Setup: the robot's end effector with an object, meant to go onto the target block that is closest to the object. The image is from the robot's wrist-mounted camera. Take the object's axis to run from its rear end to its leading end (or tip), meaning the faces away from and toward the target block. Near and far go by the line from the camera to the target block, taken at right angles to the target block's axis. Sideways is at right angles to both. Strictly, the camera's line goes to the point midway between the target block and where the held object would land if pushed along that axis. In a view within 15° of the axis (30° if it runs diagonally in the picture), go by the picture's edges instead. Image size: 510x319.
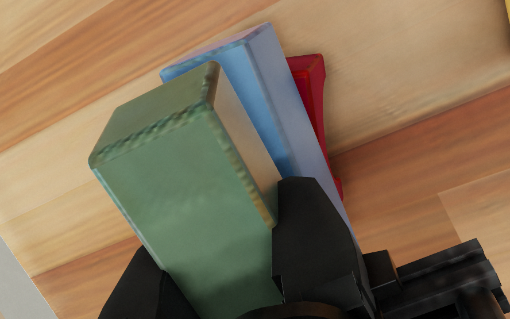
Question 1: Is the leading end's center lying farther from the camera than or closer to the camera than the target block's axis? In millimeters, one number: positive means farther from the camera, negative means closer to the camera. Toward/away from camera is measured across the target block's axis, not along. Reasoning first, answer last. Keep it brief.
Leading end at (243, 215), target block at (258, 194)
Gap along the axis ≈ 13.5 mm
Pushed straight on, it lands at (257, 194)
Its miss has a component of 0.8 px farther from the camera
Scale that way ≈ 2.93 px/mm
Offset = 0.8 / 2.93 = 0.3 mm
=> 0.3
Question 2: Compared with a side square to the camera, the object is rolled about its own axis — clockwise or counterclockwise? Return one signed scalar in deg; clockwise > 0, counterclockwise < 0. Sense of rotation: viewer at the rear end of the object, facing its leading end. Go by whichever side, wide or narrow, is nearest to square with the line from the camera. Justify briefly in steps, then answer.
Across its leading end, its midline runs from (196, 236) to (293, 195)
Square to the camera, that would run from (189, 214) to (298, 217)
So it's rolled about 29° counterclockwise
=> -29
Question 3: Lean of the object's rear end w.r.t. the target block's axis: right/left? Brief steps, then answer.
Leading end at (243, 215)
20 mm back along its center line: (242, 261)
If it were straight, that would be at (220, 253)
The difference has a component of 22.7 px right
At about 4.11 px/mm, that's 22.7 / 4.11 = 5.5 mm
Its rear end leans asin(5.5 / 20) = 16° that way, so its leading end points left
=> right
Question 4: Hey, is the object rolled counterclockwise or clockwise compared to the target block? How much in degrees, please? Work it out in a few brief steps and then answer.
Across its leading end, its midline runs from (196, 236) to (293, 195)
Matched to the target block, that would run from (195, 234) to (294, 196)
So it's rolled about 2° counterclockwise
=> counterclockwise, 2°
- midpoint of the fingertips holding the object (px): (244, 237)
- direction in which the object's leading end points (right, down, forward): [0.03, -0.43, 0.90]
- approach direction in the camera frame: [0.30, -0.34, 0.89]
